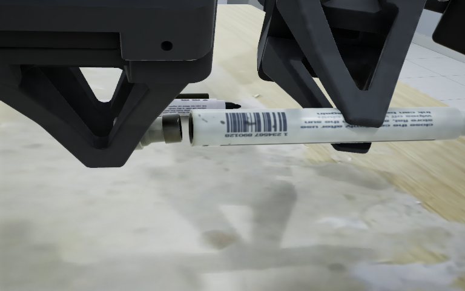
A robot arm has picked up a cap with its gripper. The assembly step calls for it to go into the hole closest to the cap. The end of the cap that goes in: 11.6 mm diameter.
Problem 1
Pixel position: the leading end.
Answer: (180, 127)
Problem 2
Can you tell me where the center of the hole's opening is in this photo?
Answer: (190, 128)
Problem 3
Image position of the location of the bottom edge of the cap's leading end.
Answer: (182, 142)
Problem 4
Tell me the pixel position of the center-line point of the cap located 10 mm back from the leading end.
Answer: (154, 130)
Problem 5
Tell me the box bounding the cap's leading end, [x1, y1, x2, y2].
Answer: [178, 112, 182, 142]
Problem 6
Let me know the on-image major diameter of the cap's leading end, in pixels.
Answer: 30
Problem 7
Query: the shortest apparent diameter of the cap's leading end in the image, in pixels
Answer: 2
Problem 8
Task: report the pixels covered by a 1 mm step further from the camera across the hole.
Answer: 0.4
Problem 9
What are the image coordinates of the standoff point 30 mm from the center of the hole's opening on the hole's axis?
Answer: (111, 129)
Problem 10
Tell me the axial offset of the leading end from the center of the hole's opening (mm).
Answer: 4.0
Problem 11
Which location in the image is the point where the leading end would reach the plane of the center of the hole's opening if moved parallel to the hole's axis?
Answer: (191, 127)
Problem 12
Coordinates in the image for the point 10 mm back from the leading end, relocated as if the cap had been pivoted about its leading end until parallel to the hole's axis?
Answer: (154, 127)
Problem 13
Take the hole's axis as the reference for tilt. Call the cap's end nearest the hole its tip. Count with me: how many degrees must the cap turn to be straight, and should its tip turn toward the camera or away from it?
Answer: 11 degrees, away from the camera.
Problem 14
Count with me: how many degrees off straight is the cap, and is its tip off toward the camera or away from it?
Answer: 11 degrees, toward the camera.
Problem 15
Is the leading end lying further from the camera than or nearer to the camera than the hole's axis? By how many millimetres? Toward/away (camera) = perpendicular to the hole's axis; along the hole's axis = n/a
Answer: Unclear from this view: probably between 7.0 mm nearer and 5.0 mm further. A closer look or another angle would help.
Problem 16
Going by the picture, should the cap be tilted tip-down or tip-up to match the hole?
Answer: tip-down
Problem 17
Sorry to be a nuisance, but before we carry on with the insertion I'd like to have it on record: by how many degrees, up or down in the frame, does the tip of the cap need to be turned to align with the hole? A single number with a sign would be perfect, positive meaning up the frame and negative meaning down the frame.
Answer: -5°
